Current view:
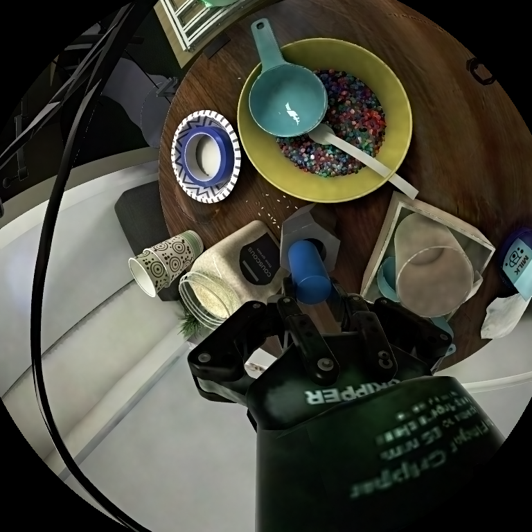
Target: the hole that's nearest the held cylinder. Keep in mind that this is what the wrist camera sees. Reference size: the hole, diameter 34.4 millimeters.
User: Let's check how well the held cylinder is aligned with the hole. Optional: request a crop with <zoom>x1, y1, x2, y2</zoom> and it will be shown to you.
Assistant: <zoom>260, 230, 360, 330</zoom>
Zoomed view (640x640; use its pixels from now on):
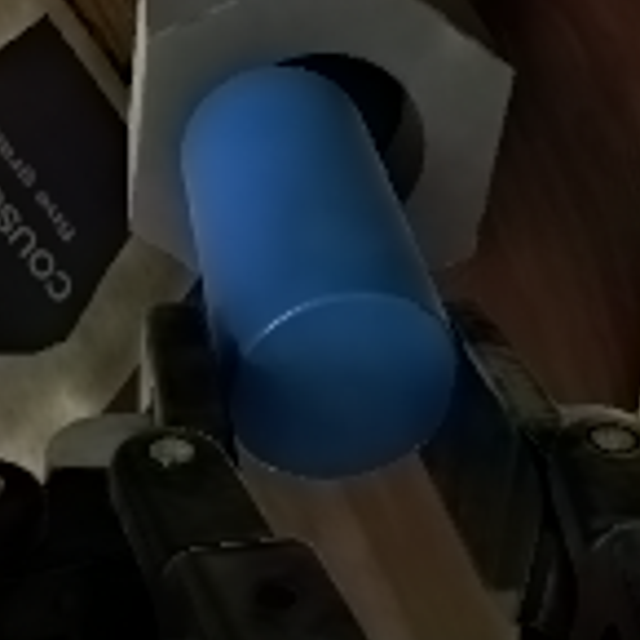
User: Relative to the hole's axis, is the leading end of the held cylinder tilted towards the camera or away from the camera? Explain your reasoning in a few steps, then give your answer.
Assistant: Leading end at [273, 149]
50 mm back along its center line: [332, 345]
If it were straight, that would be at [312, 327]
The difference has a component of 23.1 px away from the camera
At about 6.53 px/mm, that's 23.1 / 6.53 = 3.5 mm
Its back end leans asin(3.5 / 50) = 4° that way, so its leading end points towards the camera
Answer: towards
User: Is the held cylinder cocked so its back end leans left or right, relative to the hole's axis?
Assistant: right
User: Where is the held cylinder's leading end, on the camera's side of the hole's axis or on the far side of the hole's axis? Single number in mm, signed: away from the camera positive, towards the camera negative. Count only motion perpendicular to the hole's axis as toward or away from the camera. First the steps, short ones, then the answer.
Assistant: Leading end at [273, 149], hole at [321, 153]
Gap along the axis ≈ 1.9 mm
Pushed straight in, it lands at [272, 143]
Its miss has a component of 22.0 px towards the camera
Scale that way ≈ 5.61 px/mm
Offset = 22.0 / 5.61 = 3.9 mm
Answer: -3.9
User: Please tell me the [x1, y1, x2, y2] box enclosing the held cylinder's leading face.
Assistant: [180, 64, 364, 228]
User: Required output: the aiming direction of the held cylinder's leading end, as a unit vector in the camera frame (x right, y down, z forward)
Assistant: [0.00, -0.54, 0.84]
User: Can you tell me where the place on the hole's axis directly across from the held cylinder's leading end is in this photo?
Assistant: [322, 158]
